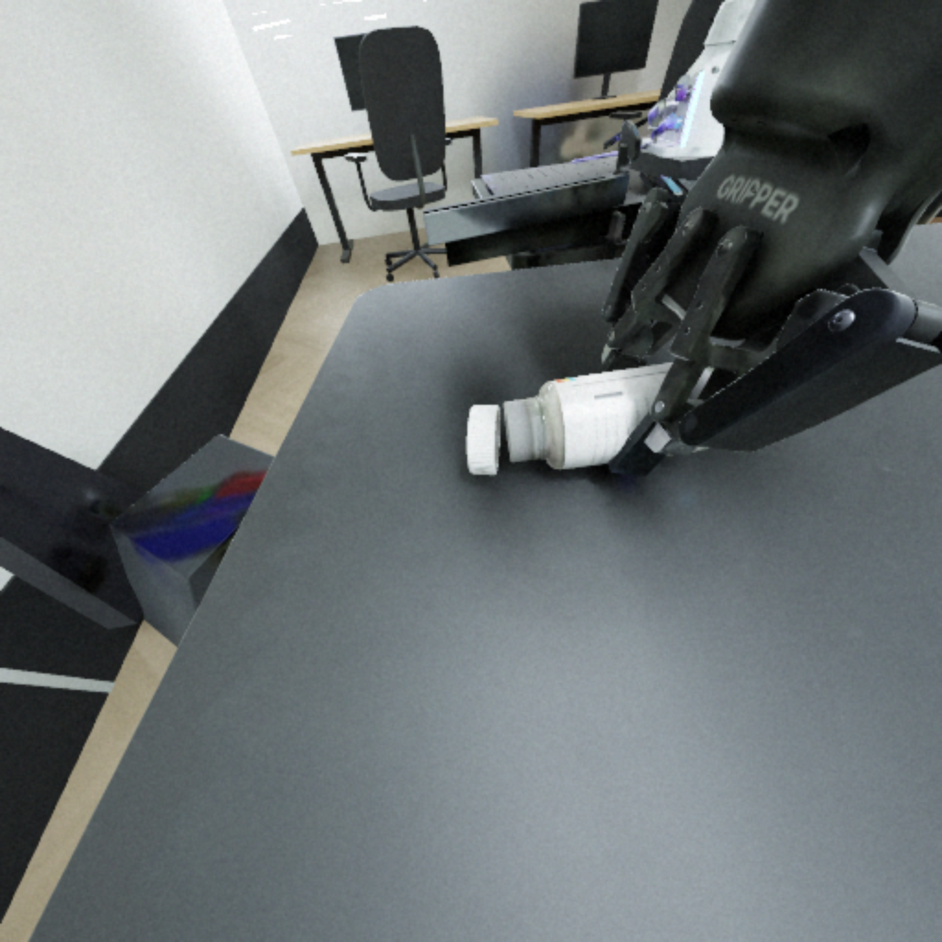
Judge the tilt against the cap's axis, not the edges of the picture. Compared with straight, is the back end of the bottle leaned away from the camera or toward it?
Away from the camera

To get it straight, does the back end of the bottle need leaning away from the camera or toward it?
Toward the camera

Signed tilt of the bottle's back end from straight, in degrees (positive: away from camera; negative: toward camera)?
+5.4°

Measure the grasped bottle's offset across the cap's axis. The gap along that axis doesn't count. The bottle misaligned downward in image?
No

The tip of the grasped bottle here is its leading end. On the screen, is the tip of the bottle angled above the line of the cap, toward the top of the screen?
No

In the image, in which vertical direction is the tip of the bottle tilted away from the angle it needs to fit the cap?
Down
